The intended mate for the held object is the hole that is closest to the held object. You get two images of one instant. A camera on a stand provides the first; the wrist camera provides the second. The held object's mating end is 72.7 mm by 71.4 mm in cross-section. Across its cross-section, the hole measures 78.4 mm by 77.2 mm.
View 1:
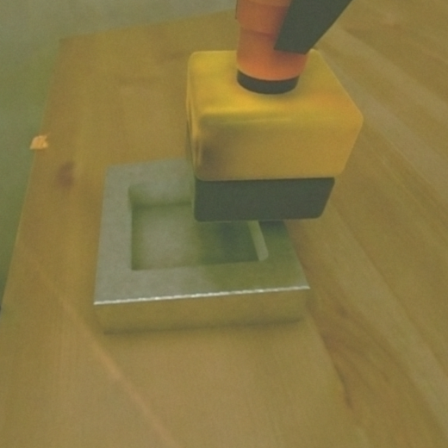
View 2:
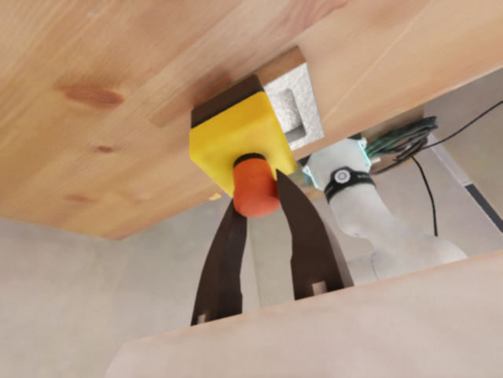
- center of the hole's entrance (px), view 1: (189, 217)
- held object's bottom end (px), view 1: (246, 182)
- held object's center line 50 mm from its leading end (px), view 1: (260, 107)
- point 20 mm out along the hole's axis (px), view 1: (188, 191)
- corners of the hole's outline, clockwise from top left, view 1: (128, 184), (242, 172), (270, 259), (126, 271)
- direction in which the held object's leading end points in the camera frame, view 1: [0.08, 0.67, 0.74]
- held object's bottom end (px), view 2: (239, 119)
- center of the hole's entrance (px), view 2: (268, 129)
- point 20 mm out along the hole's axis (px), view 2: (271, 142)
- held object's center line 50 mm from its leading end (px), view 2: (245, 153)
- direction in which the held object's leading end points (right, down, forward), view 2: [-0.16, -0.81, 0.57]
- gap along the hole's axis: 6.4 mm
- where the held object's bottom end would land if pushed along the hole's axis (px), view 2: (238, 115)
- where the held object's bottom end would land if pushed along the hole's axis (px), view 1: (245, 190)

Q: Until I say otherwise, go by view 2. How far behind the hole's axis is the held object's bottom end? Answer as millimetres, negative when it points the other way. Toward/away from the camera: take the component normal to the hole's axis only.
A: -31.0

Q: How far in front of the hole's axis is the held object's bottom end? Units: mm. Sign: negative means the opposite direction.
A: +31.0

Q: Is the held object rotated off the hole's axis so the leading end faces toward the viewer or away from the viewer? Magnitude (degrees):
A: away, 4 deg

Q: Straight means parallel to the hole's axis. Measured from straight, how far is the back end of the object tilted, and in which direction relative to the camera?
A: 4°, toward the camera
